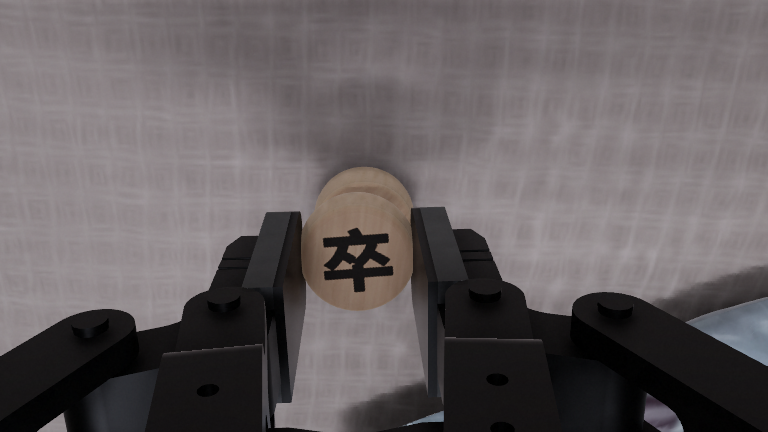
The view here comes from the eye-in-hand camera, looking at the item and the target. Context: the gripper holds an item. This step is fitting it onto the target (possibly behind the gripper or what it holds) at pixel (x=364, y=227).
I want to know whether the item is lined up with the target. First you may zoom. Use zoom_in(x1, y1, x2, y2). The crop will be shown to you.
zoom_in(240, 70, 510, 340)
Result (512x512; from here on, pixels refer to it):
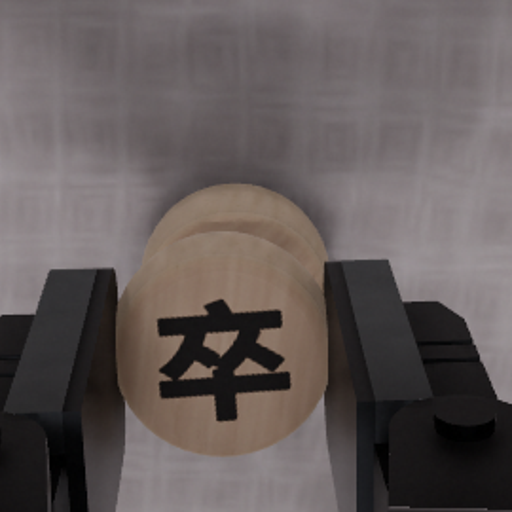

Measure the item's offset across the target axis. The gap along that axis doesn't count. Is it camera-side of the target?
Yes.

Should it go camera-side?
No.

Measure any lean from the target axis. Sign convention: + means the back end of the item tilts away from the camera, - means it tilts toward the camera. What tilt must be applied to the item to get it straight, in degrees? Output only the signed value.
+10

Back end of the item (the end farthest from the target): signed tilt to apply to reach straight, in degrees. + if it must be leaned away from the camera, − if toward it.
10°

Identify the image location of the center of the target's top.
(235, 298)

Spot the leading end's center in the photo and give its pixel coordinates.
(223, 326)

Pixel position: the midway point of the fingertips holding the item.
(222, 372)

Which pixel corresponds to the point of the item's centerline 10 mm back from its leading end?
(222, 358)

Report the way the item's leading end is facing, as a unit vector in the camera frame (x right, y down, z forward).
[-0.03, -0.31, 0.95]

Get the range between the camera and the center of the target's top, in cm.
18.6 cm

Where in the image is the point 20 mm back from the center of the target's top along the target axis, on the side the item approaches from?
(234, 383)

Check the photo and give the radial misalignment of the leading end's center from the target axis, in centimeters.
0.70 cm
